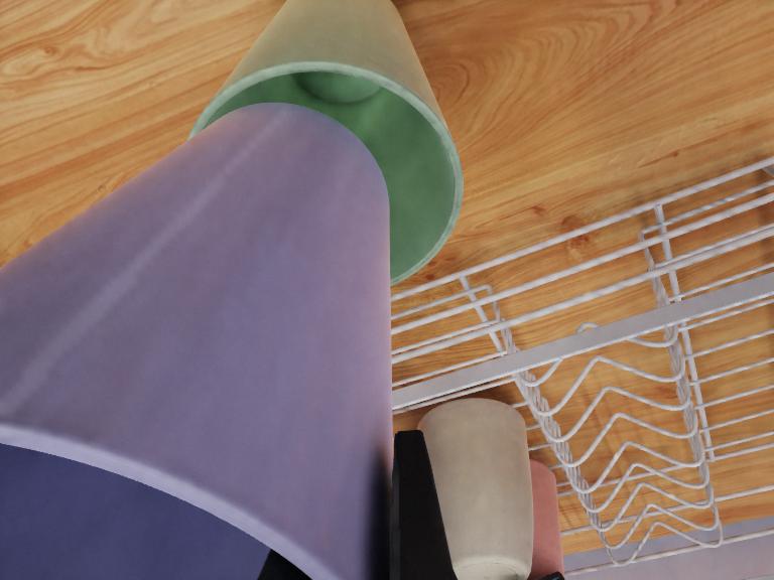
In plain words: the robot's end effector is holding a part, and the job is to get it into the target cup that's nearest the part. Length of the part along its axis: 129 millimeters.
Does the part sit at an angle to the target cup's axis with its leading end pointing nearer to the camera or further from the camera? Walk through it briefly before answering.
Leading end at (289,199)
50 mm back along its center line: (241,297)
If it were straight, that would be at (268,316)
The difference has a component of 13.1 px nearer to the camera
At about 2.96 px/mm, that's 13.1 / 2.96 = 4.4 mm
Its tail end leans asin(4.4 / 50) = 5° that way, so its leading end points further from the camera
Final answer: further
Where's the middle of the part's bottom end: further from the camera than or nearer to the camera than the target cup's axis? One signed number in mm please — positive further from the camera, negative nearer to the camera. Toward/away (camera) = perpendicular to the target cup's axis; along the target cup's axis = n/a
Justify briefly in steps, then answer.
Leading end at (289,199), target cup at (323,197)
Gap along the axis ≈ 8.0 mm
Pushed straight in, it lands at (292,184)
Its miss has a component of 7.7 px nearer to the camera
Scale that way ≈ 2.67 px/mm
Offset = 7.7 / 2.67 = 2.9 mm
Final answer: -2.9
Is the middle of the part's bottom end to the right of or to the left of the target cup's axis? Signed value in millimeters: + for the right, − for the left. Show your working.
Leading end at (289,199), target cup at (323,197)
Gap along the axis ≈ 8.0 mm
Pushed straight in, it lands at (292,184)
Its miss has a component of 33.5 px to the left
Scale that way ≈ 3.22 px/mm
Offset = 33.5 / 3.22 = 10.4 mm
Final answer: -10.4
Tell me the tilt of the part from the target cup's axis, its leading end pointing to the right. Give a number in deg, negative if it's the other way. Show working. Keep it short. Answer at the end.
Leading end at (289,199)
50 mm back along its center line: (241,297)
If it were straight, that would be at (268,316)
The difference has a component of 28.5 px to the left
At about 4.25 px/mm, that's 28.5 / 4.25 = 6.7 mm
Its tail end leans asin(6.7 / 50) = 8° that way, so its leading end points to the right
Final answer: 8
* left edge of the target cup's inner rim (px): (190,176)
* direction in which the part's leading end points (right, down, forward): [0.10, -0.58, 0.81]
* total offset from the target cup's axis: 10.8 mm
